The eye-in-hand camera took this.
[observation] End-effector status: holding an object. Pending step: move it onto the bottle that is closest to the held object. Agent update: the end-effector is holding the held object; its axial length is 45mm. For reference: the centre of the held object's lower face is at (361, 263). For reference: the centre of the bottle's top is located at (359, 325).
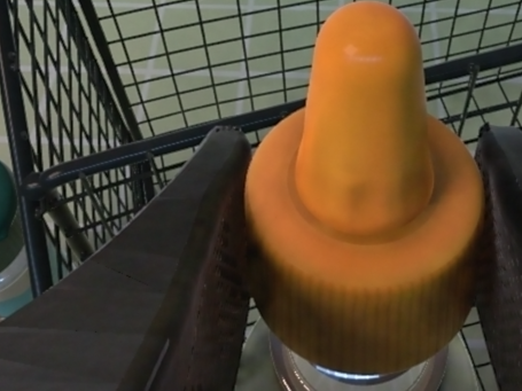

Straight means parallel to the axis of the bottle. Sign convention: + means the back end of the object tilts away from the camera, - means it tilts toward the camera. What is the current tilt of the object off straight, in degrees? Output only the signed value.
+13
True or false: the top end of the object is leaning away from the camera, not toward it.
True
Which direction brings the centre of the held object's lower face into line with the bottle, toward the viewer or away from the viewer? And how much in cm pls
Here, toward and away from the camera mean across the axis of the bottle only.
Away, 0.3 cm
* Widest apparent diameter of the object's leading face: 230 px
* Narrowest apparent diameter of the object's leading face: 206 px
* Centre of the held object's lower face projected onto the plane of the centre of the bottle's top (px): (357, 341)
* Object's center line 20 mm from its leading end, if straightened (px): (364, 202)
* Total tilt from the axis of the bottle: 13°
